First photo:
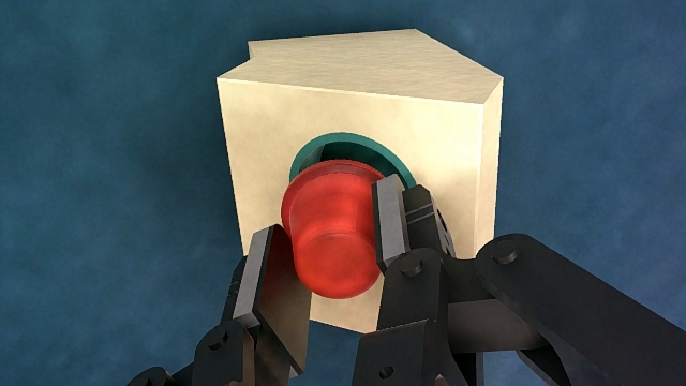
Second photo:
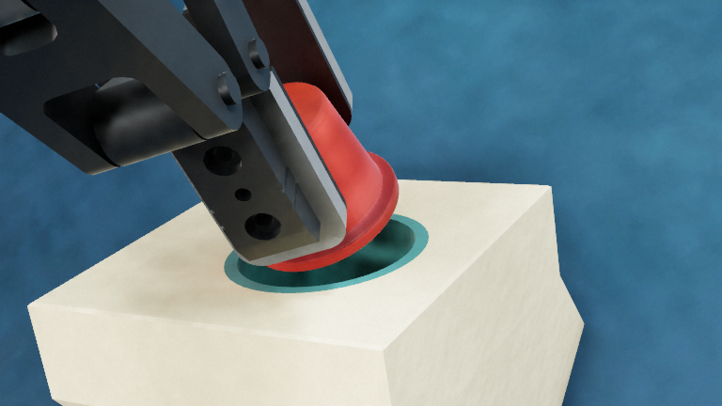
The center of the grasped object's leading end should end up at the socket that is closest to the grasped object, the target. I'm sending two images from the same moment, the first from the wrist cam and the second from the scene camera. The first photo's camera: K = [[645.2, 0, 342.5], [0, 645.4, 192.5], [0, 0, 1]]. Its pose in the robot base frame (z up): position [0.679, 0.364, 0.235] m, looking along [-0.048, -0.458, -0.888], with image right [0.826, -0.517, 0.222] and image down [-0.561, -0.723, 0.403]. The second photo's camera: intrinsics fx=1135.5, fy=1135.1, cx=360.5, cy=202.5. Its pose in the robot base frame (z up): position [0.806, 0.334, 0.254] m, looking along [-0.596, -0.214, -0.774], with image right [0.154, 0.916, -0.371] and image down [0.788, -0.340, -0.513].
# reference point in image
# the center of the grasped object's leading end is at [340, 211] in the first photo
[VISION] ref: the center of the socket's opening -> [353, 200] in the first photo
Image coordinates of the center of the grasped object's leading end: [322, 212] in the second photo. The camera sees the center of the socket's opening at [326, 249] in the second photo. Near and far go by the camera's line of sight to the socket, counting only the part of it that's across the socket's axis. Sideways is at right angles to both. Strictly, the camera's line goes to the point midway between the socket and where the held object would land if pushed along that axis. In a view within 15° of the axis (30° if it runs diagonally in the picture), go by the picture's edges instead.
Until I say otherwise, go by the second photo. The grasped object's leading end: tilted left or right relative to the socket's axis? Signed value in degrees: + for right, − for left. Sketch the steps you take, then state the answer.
Leading end at [322, 212]
10 mm back along its center line: [304, 177]
If it were straight, that would be at [315, 166]
The difference has a component of 12.5 px left
At about 4.94 px/mm, that's 12.5 / 4.94 = 2.5 mm
Its back end leans asin(2.5 / 10) = 14° that way, so its leading end points right
So: +14
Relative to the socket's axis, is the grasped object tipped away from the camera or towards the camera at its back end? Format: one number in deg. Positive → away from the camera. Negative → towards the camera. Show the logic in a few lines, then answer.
If it were straight, the grasped object would be seen about 71° from end-on
It's seen about 53° from end-on
Its back end leans 71 - 53 = 18° towards the camera, so its leading end points away from the camera
So: -18
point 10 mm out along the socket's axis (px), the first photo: [338, 216]
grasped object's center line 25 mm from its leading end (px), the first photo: [338, 264]
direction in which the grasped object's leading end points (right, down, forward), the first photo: [0.02, -0.50, 0.87]
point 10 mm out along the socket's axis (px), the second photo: [318, 204]
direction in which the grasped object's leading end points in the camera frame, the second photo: [0.36, 0.71, 0.60]
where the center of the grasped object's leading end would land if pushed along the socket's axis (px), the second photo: [328, 248]
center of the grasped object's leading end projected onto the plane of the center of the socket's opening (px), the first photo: [352, 198]
